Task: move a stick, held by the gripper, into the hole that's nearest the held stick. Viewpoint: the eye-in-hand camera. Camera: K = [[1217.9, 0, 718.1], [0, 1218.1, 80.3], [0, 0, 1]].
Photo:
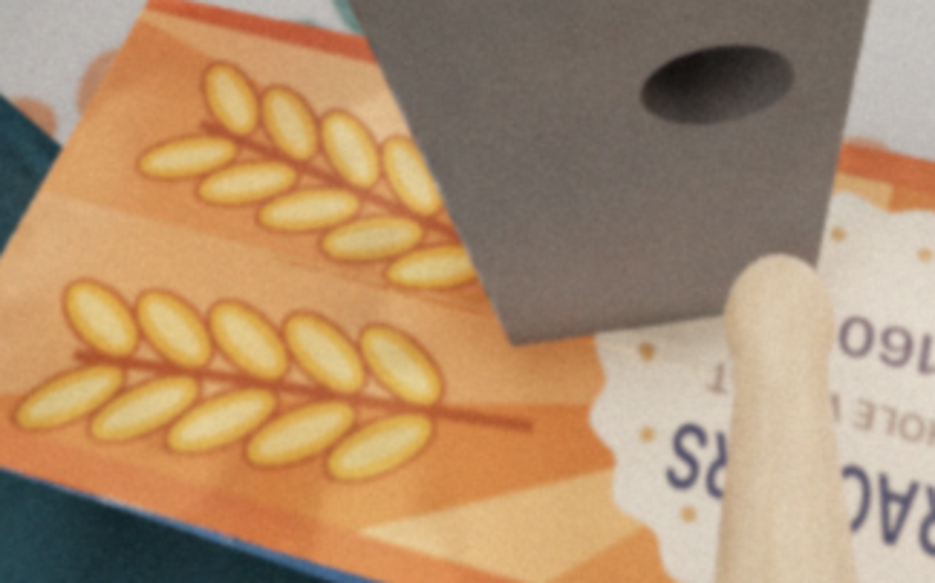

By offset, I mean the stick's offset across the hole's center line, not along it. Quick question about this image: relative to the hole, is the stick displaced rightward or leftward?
It's displaced rightward.
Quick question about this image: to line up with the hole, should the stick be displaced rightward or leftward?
It should be displaced leftward.
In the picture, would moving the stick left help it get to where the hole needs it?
Yes
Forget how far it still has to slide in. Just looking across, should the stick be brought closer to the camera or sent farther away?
closer
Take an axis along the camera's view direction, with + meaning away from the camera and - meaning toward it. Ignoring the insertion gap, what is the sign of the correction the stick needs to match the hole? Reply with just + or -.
-
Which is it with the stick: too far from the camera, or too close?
Too far from the camera, 5.8 mm.
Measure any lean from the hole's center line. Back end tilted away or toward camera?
toward
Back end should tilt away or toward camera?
away
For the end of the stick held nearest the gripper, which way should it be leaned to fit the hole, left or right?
right
